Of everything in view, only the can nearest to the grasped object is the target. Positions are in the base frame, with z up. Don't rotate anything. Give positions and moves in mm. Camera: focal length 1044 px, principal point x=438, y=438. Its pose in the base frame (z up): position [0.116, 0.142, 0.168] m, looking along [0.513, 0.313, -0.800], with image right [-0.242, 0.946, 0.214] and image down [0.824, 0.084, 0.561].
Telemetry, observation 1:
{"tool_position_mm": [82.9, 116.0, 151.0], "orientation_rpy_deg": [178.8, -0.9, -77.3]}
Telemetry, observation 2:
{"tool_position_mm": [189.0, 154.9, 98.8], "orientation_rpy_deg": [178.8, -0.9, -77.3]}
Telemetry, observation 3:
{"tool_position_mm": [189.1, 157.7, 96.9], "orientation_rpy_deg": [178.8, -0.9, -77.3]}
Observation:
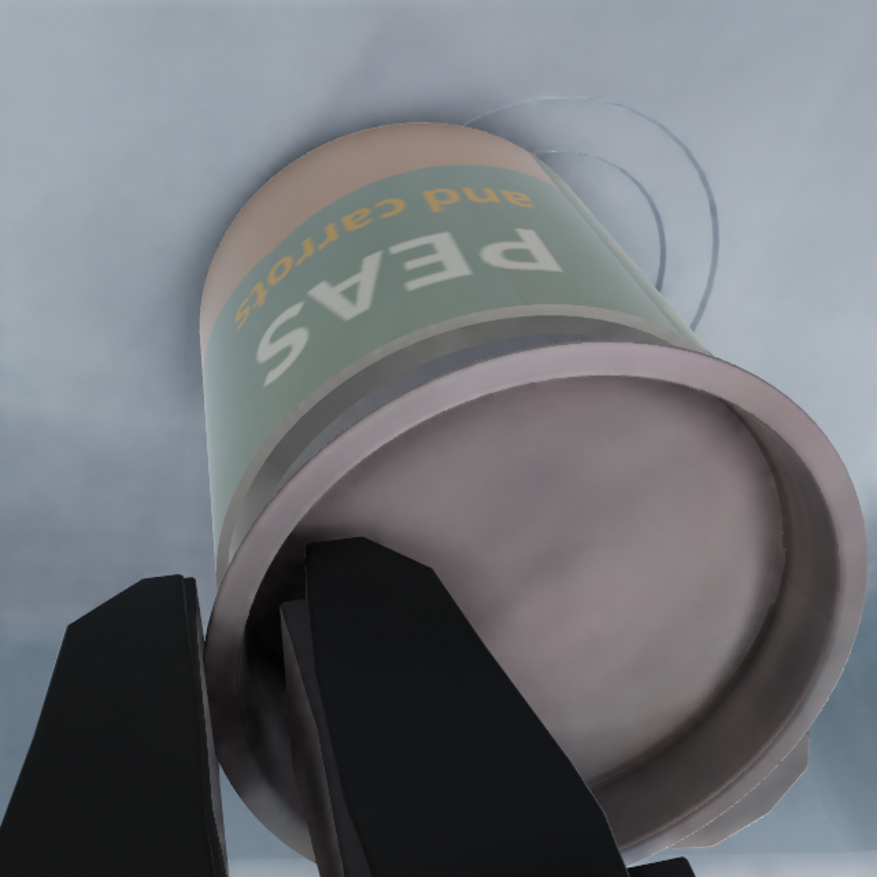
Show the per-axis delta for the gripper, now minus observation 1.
[106.2, 41.7, -54.1]
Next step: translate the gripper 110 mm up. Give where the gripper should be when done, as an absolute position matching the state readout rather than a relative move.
[189.1, 157.7, 206.9]
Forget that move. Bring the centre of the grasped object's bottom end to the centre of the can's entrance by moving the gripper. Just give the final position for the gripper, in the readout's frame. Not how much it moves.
[190.1, 157.9, 89.3]
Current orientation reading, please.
[178.8, -0.9, -77.3]
